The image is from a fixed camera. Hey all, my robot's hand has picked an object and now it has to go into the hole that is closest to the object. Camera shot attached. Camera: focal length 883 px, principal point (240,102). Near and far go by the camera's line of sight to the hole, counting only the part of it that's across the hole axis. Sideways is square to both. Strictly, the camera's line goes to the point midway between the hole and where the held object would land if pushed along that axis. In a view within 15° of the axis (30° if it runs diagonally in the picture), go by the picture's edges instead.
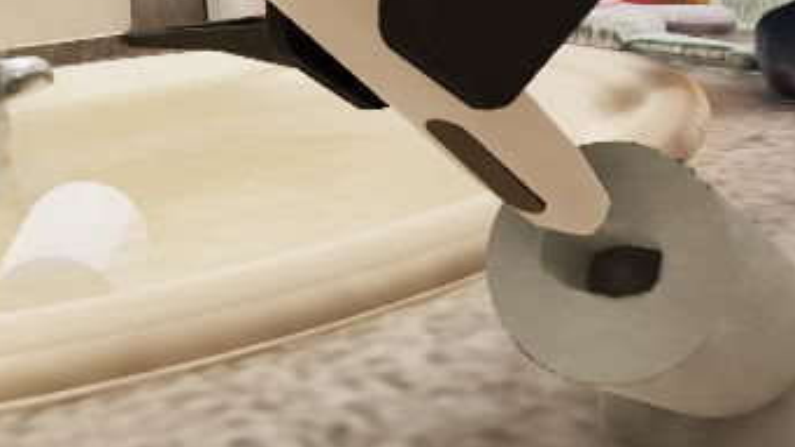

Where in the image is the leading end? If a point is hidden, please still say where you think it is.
(581,221)
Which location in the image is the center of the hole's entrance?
(598,257)
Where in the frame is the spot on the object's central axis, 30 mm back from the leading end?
(422,66)
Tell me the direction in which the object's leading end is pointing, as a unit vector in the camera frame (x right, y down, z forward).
[0.68, 0.54, 0.50]
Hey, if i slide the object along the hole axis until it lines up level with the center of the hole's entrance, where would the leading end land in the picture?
(606,236)
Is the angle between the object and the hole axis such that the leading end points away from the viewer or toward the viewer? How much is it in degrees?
Toward, 13 deg
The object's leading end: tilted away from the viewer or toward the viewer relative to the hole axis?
Toward
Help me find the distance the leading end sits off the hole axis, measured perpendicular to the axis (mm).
2.5 mm
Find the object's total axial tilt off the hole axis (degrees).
16 deg
